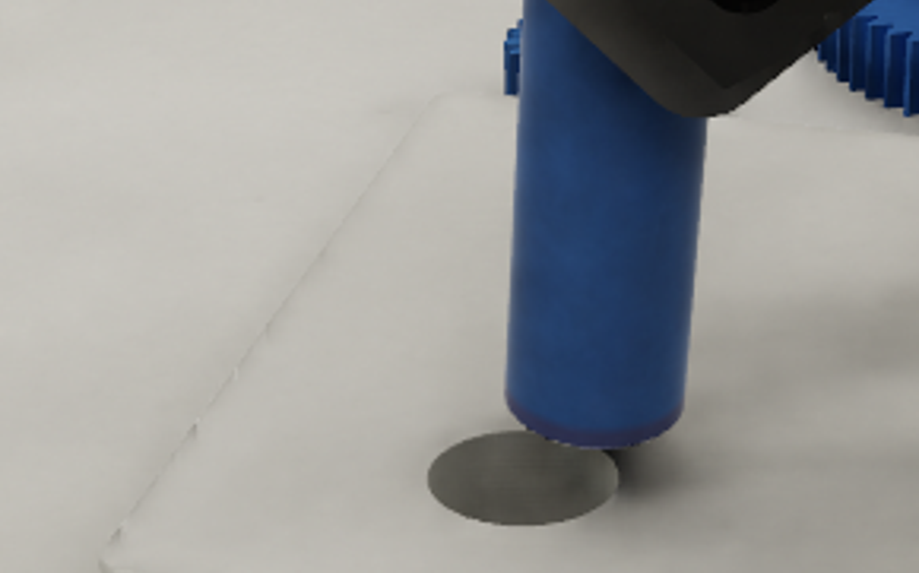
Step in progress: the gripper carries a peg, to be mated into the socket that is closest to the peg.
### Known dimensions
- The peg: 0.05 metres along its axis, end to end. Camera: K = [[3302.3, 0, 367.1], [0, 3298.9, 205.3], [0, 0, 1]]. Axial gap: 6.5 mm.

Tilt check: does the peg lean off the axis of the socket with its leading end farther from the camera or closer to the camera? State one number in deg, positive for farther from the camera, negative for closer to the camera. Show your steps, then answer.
Leading end at (593, 400)
30 mm back along its center line: (613, 106)
If it were straight, that would be at (594, 90)
The difference has a component of 13.8 px closer to the camera
At about 4.77 px/mm, that's 13.8 / 4.77 = 2.9 mm
Its rear end leans asin(2.9 / 30) = 6° that way, so its leading end points farther from the camera
Final answer: 6

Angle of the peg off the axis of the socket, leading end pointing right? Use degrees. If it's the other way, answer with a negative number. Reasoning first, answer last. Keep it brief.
Leading end at (593, 400)
30 mm back along its center line: (613, 106)
If it were straight, that would be at (594, 90)
The difference has a component of 18.6 px right
At about 11.88 px/mm, that's 18.6 / 11.88 = 1.6 mm
Its rear end leans asin(1.6 / 30) = 3° that way, so its leading end points left
Final answer: -3

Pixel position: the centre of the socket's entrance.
(522, 476)

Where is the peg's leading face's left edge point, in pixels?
(503, 396)

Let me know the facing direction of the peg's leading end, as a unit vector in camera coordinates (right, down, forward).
[-0.02, 0.86, 0.52]

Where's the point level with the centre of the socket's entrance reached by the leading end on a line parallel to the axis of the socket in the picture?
(593, 464)

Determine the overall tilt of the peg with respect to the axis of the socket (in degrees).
6
